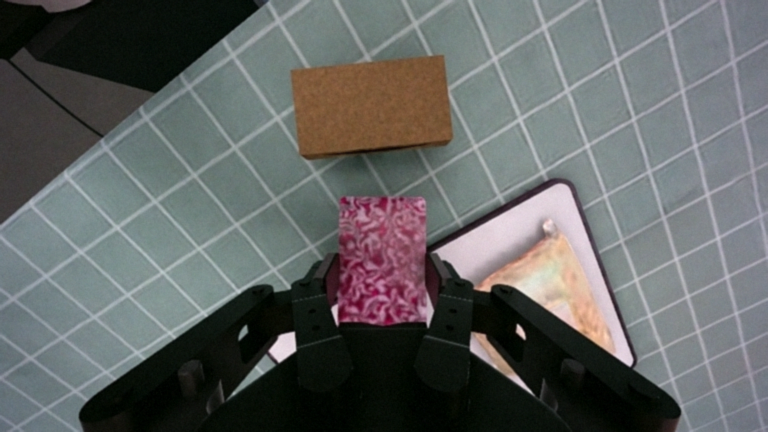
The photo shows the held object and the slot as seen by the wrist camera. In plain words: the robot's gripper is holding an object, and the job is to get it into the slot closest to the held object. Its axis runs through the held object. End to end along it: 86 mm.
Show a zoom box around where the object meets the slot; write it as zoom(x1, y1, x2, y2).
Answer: zoom(190, 90, 490, 390)
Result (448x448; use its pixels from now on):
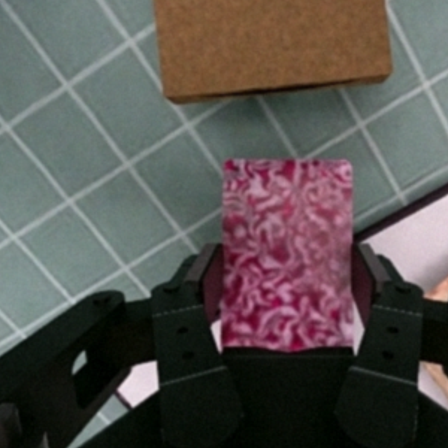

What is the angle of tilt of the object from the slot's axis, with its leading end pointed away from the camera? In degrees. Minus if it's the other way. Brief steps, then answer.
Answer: If it were straight, the object would be seen about 85° from end-on
It's seen about 81° from end-on
Its tail end leans 85 - 81 = 4° toward the camera, so its leading end points away from the camera
Answer: 4

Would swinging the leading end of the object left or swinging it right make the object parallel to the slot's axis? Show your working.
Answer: Leading end at (287, 159)
50 mm back along its center line: (287, 274)
If it were straight, that would be at (299, 272)
The difference has a component of 12.7 px left
At about 2.29 px/mm, that's 12.7 / 2.29 = 5.5 mm
Its tail end leans asin(5.5 / 50) = 6° that way, so its leading end points right
Answer: Left

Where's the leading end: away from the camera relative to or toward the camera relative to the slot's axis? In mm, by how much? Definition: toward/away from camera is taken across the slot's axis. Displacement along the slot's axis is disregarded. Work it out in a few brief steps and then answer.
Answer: Leading end at (287, 159), slot at (279, 90)
Gap along the axis ≈ 24.8 mm
Pushed straight in, it lands at (281, 103)
Its miss has a component of 13.8 px away from the camera
Scale that way ≈ 0.64 px/mm
Offset = 13.8 / 0.64 = 21.6 mm
Answer: Away, 21.6 mm

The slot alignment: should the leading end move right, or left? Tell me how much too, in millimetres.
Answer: Left, 0.1 mm

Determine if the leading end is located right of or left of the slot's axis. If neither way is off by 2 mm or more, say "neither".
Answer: neither

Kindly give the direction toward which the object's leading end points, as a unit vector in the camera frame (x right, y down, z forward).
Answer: [0.00, -1.00, 0.09]
